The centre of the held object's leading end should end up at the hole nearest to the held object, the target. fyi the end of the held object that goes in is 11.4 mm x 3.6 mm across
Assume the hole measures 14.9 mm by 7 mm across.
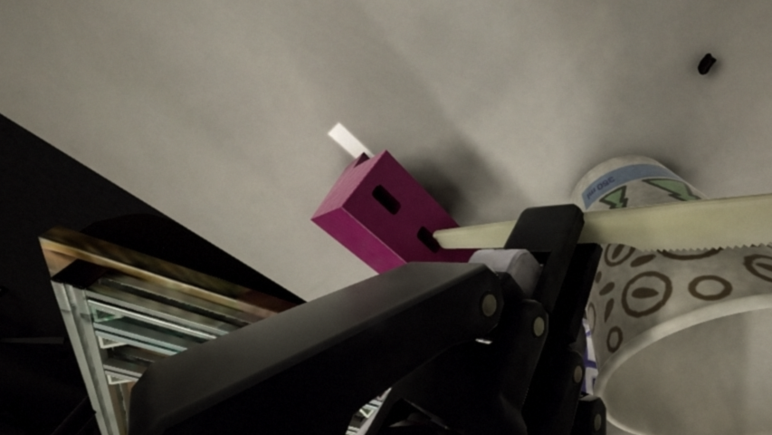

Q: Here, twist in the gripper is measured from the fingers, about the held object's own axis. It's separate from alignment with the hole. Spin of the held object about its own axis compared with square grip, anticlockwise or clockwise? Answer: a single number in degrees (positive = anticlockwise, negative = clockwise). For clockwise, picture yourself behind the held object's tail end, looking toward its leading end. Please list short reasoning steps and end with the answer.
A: Across its leading end, its midline runs from [432, 232] to [443, 246]
Square in the fingers, that would run from [432, 233] to [443, 246]
So it's rolled about 2° clockwise
Answer: -2

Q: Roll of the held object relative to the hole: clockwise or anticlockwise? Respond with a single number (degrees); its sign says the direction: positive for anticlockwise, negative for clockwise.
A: -5

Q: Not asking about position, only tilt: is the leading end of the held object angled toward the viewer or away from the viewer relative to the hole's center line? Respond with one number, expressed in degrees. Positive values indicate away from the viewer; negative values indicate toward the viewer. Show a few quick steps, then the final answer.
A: Leading end at [438, 239]
50 mm back along its center line: [522, 234]
If it were straight, that would be at [520, 226]
The difference has a component of 0.2 px away from the viewer
At about 1.52 px/mm, that's 0.2 / 1.52 = 0.1 mm
Its tail end leans asin(0.1 / 50) = 0° that way
Answer: 0

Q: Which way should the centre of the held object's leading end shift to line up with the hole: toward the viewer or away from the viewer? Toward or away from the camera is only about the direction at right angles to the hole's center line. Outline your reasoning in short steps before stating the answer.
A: Leading end at [438, 239], hole at [429, 240]
Gap along the axis ≈ 0.3 mm
Pushed straight in, it lands at [437, 239]
Its miss has a component of 8.6 px away from the viewer
Scale that way ≈ 1.58 px/mm
Offset = 8.6 / 1.58 = 5.4 mm
Answer: toward

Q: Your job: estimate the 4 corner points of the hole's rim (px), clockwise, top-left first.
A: [422, 224], [442, 243], [435, 255], [415, 236]

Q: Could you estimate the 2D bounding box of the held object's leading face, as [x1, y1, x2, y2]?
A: [431, 231, 444, 248]

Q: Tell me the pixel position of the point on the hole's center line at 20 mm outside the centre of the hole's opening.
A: [457, 235]

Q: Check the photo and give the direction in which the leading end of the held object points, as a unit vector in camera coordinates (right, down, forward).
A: [-0.69, 0.08, 0.72]
